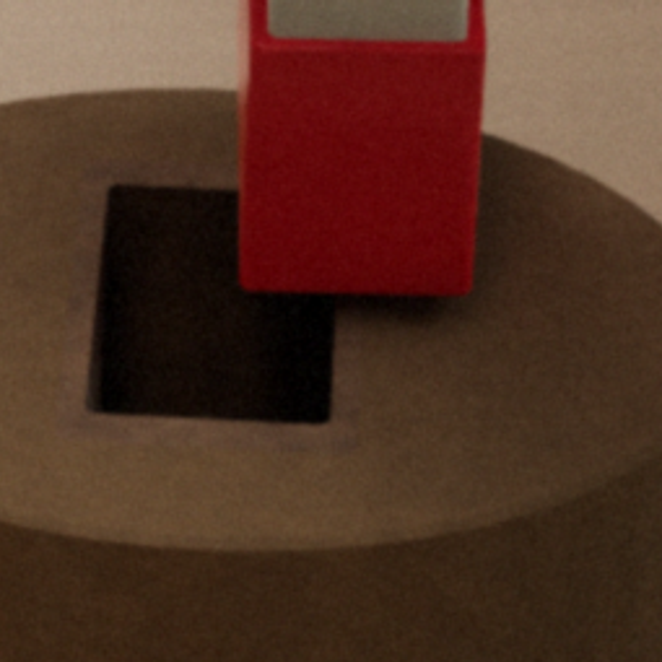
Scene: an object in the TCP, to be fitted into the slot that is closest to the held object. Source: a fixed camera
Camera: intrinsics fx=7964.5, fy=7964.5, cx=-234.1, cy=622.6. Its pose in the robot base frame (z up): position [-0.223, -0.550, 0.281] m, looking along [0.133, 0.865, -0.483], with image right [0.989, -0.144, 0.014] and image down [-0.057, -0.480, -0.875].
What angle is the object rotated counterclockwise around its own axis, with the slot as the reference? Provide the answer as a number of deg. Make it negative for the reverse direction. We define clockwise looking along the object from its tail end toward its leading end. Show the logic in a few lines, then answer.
Across its leading end, its midline runs from [238, 156] to [464, 161]
Matched to the slot, that would run from [238, 153] to [464, 163]
So it's rolled about 2° counterclockwise
Answer: 2
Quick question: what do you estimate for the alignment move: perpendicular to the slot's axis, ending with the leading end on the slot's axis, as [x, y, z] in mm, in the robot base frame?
[-13.3, -14.8, 0.0]
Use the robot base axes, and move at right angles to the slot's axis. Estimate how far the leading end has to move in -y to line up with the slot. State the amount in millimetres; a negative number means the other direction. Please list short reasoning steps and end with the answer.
Move right ≈ -9.7 mm, along [0.98, -0.22, 0.00]
Move away from the camera ≈ -17.3 mm, along [0.22, 0.98, 0.00]
y: -9.7 × -0.22 + -17.3 × 0.98 = -14.8 mm
Answer: 14.8
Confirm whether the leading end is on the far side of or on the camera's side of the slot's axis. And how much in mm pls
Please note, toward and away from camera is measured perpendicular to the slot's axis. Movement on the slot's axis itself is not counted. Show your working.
Leading end at [351, 158], slot at [216, 301]
Gap along the axis ≈ 4.1 mm
Pushed straight in, it lands at [348, 207]
Its miss has a component of 100.2 px away from the camera
Scale that way ≈ 5.78 px/mm
Offset = 100.2 / 5.78 = 17.3 mm
Answer: Far side, 17.3 mm
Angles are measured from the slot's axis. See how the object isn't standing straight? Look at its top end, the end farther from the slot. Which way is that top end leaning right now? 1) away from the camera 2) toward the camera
2
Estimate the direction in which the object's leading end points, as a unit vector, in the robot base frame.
[0.03, 0.12, -0.99]
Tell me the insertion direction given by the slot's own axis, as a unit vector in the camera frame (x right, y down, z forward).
[-0.01, 0.88, 0.48]
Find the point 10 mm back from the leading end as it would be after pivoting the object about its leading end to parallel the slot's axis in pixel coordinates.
[357, 40]
